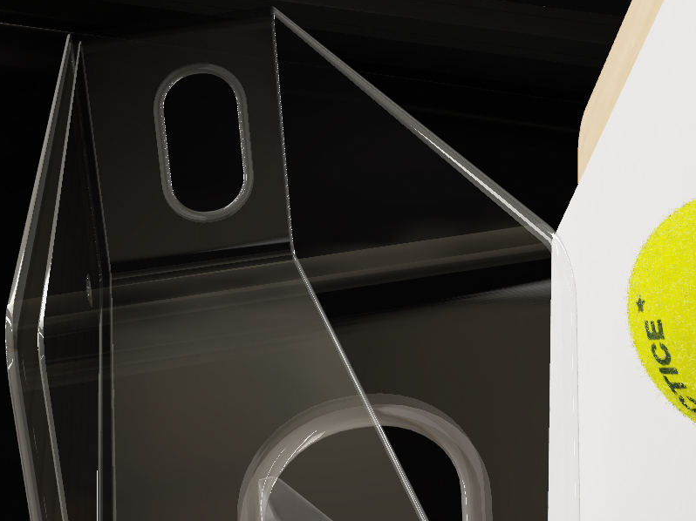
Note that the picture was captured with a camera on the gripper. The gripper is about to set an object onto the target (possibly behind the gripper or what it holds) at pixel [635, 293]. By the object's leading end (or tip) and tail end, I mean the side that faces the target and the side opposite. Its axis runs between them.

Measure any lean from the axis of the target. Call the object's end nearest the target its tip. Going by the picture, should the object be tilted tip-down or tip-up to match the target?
tip-down
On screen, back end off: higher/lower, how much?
Lower, 16°
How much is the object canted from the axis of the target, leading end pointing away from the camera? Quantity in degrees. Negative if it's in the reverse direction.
+11
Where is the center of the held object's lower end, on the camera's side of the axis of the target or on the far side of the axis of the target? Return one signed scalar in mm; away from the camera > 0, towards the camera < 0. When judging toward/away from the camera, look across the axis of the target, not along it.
-9
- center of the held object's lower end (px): [364, 250]
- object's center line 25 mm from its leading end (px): [269, 264]
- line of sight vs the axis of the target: 75 degrees
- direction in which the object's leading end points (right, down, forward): [0.98, -0.12, 0.17]
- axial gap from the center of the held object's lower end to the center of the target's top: 72 mm
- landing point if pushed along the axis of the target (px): [644, 292]
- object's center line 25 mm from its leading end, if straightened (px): [269, 236]
